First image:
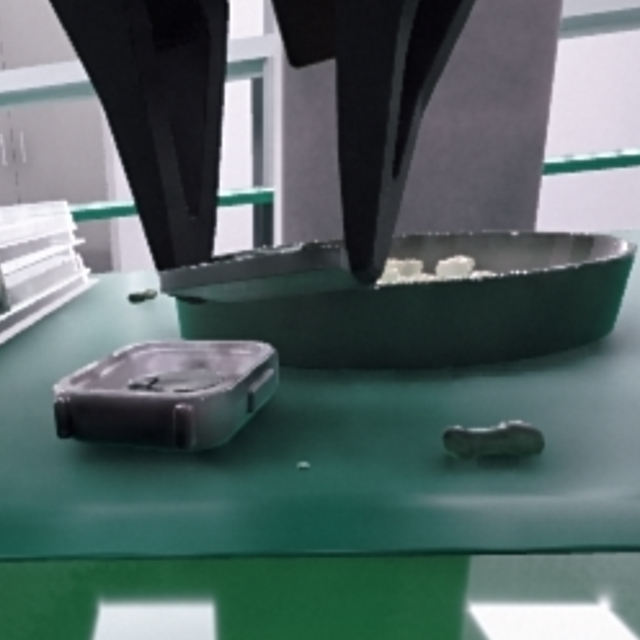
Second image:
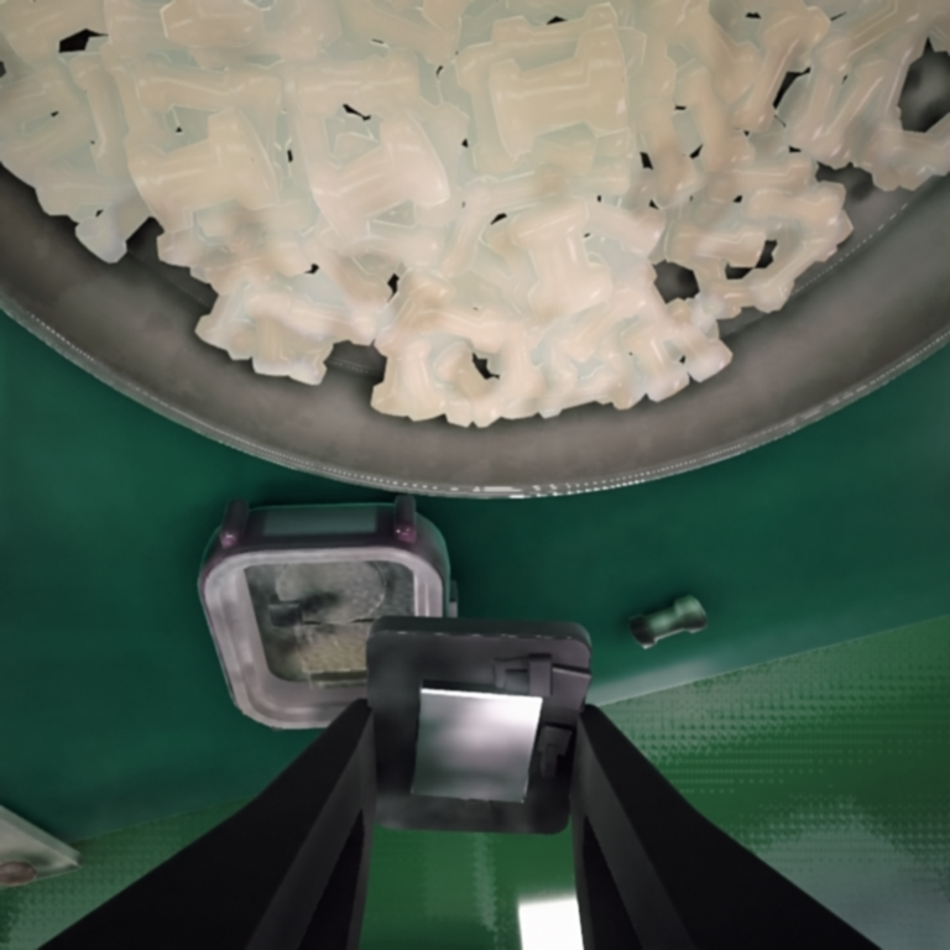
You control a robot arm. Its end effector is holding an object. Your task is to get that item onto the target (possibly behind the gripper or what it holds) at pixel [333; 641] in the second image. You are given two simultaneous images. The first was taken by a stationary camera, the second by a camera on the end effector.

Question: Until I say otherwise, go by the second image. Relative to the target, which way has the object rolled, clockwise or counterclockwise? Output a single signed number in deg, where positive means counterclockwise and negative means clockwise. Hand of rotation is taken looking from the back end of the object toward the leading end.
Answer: -1
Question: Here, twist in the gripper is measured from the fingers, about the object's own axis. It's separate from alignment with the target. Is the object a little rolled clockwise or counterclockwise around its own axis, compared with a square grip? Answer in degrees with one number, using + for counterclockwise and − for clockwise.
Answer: -1
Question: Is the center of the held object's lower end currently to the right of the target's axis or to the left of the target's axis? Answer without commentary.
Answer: Right
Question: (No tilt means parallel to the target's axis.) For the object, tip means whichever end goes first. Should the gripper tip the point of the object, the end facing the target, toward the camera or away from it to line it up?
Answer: Toward the camera
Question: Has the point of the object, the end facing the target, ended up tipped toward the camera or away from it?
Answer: Away from it
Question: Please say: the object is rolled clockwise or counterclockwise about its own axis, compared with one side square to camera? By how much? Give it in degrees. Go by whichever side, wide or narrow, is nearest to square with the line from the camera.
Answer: Clockwise, 1°
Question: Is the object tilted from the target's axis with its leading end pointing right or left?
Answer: Right
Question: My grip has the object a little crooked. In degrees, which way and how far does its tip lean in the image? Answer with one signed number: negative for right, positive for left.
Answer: -6°
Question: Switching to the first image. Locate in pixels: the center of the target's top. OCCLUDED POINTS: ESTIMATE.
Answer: (169, 371)
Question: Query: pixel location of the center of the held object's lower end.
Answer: (273, 288)
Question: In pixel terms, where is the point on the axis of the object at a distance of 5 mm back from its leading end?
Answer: (272, 259)
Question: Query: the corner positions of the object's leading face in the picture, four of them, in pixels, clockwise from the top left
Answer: (153, 292), (336, 267), (379, 285), (230, 303)
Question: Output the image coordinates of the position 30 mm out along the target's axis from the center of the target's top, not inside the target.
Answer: (161, 211)
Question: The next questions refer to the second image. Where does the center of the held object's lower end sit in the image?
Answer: (474, 723)
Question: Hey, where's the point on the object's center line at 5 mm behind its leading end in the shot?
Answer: (474, 751)
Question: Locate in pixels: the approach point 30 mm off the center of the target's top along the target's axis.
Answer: (320, 836)
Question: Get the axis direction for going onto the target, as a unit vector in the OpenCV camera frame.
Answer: [-0.08, -0.66, 0.75]
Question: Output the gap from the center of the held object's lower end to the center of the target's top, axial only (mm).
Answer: 15.5 mm
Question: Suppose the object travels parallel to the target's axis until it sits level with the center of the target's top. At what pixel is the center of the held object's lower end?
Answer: (466, 634)
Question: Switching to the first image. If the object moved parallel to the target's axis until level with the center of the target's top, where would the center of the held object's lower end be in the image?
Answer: (273, 374)
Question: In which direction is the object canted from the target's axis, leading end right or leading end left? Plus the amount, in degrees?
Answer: Right, 1°
